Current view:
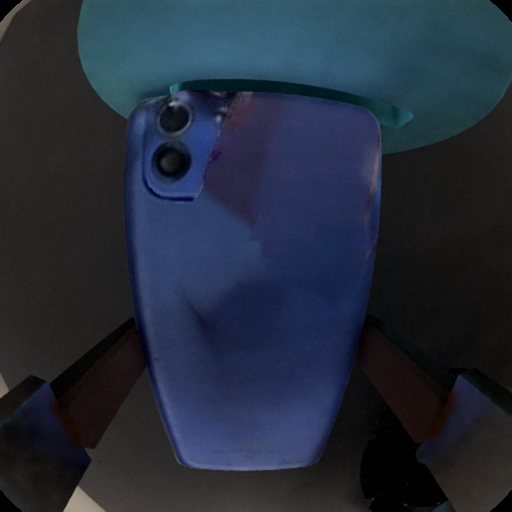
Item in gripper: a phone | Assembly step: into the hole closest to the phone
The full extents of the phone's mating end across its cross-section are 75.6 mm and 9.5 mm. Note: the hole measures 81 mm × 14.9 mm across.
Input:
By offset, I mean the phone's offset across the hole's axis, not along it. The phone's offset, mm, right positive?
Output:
-13.2 mm
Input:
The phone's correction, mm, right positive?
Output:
13.2 mm
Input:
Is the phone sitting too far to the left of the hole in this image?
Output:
Yes
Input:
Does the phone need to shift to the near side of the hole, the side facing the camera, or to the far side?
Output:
far
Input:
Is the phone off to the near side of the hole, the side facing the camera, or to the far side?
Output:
near
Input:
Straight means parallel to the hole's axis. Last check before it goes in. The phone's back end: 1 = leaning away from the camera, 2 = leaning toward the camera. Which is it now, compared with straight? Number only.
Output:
1
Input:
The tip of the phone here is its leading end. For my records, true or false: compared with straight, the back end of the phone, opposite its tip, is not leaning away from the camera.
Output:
False
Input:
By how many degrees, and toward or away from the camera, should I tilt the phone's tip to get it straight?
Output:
8 degrees, away from the camera.
